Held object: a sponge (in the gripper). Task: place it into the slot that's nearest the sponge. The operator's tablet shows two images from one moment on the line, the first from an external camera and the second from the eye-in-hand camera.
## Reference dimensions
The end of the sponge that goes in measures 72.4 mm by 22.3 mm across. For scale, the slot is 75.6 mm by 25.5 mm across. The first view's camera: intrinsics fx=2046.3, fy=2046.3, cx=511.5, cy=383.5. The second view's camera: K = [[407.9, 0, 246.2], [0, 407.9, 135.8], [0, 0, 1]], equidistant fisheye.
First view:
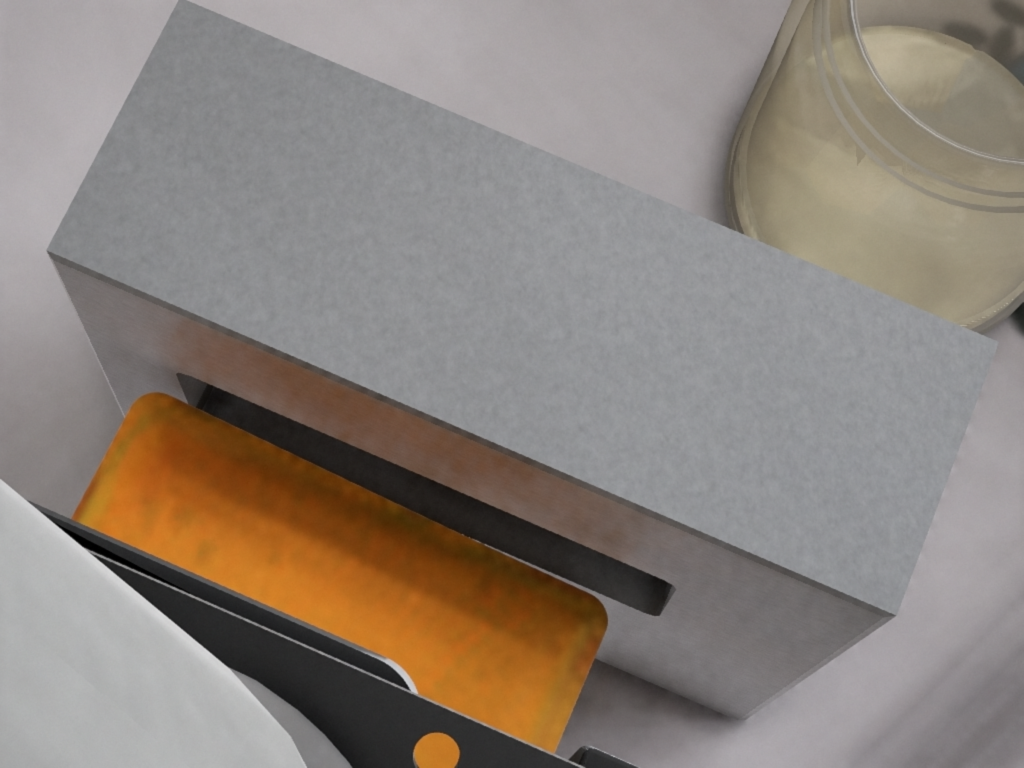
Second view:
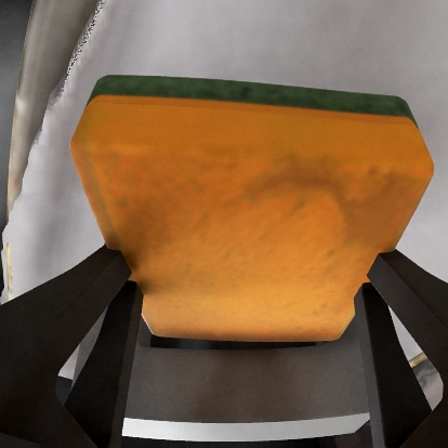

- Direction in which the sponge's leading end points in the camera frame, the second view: [-0.03, 0.72, 0.69]
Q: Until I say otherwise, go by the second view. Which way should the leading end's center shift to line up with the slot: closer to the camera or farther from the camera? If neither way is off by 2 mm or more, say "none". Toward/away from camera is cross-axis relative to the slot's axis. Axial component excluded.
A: none
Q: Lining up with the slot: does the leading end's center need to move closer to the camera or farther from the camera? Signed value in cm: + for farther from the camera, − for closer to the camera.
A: 0.1
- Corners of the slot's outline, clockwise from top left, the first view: (174, 368), (681, 587), (657, 618), (191, 416)
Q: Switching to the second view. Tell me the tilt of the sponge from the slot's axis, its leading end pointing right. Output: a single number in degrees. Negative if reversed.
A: -1.0
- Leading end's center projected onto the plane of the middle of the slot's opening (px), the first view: (389, 481)
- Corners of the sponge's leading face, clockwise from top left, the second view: (160, 288), (331, 292), (336, 341), (153, 337)
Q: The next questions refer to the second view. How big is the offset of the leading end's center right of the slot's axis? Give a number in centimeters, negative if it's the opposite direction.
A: 0.5
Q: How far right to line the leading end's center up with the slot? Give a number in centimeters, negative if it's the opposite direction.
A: -0.5
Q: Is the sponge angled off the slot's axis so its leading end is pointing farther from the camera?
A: Yes
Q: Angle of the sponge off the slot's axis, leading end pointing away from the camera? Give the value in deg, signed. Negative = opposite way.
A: 7.2
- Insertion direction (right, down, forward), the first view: [0.39, -0.88, 0.28]
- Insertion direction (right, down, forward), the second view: [-0.01, 0.80, 0.60]
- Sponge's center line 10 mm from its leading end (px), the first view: (344, 574)
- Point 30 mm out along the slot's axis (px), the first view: (336, 691)
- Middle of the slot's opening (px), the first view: (424, 497)
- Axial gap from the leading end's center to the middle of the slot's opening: 0.5 cm
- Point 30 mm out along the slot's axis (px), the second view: (231, 282)
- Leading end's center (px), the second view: (246, 317)
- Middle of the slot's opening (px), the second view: (232, 321)
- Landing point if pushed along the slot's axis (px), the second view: (245, 322)
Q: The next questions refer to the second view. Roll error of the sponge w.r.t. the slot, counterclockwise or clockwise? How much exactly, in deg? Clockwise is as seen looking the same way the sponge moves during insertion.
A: 2.2 deg clockwise
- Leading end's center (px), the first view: (375, 513)
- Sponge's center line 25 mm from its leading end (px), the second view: (248, 291)
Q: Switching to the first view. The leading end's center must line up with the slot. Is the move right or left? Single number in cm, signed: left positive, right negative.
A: -0.5
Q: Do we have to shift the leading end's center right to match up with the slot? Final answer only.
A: Yes
